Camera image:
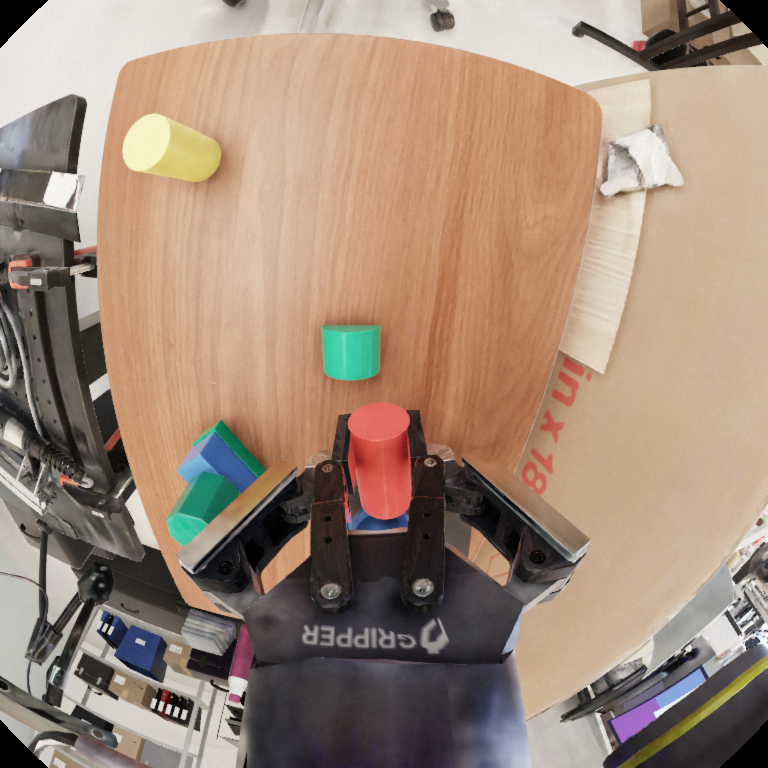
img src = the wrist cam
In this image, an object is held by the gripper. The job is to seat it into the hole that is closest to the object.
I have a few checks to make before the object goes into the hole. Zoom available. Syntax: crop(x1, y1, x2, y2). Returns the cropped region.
crop(300, 370, 540, 610)
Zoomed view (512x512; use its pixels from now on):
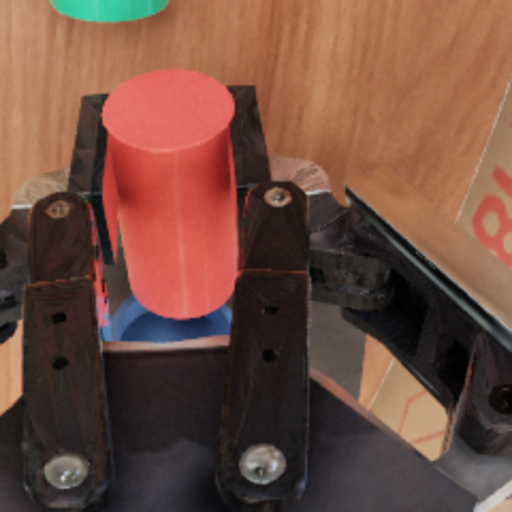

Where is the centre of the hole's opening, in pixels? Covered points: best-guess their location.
x=174, y=337

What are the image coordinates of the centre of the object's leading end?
x=183, y=276

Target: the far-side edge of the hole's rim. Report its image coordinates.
x=178, y=288

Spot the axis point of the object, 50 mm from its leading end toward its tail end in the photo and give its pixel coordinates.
x=171, y=142

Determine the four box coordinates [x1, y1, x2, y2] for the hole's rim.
[116, 288, 232, 389]

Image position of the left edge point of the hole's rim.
x=116, y=331

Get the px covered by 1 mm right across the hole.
3.8

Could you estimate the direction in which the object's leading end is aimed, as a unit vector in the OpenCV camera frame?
[0.06, 0.84, 0.54]

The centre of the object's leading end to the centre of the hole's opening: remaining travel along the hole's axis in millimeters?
2 mm

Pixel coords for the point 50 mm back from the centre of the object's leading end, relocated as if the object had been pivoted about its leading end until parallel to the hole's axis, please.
x=193, y=159

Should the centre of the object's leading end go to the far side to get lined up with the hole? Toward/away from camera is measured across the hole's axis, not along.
no

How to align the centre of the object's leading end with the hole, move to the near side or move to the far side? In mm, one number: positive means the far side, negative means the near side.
-18

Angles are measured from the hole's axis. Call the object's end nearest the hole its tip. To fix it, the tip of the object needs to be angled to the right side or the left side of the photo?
It needs to be angled to the left side.

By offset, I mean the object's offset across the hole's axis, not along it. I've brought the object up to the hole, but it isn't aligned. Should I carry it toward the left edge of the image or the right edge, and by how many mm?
The left edge, 1 mm

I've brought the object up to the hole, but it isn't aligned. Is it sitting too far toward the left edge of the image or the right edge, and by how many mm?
The right edge, 1 mm

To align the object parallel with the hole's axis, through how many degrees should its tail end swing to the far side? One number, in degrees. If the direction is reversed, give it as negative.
-6

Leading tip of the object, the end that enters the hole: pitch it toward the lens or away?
Away
